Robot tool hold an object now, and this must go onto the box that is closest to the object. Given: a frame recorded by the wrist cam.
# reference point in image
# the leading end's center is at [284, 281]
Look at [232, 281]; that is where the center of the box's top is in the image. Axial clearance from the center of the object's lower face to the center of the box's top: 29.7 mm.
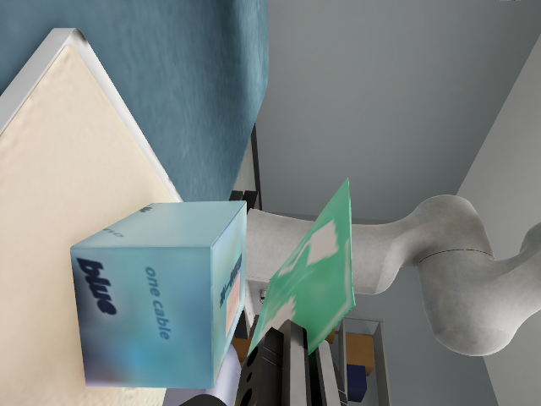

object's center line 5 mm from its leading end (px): [293, 286]
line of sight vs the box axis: 78 deg
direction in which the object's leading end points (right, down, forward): [-0.86, -0.50, -0.05]
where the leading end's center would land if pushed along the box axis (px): [224, 275]
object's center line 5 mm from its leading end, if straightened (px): [294, 282]
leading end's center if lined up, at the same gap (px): [286, 286]
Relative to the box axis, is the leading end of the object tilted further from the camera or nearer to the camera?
nearer
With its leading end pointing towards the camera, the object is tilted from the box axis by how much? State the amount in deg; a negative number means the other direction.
+16
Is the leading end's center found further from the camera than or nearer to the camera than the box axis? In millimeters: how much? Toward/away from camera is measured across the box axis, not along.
Can't tell exactly from this view: probably between 26.0 mm nearer and 14.0 mm nearer. I'd look again from closer, or from another side.
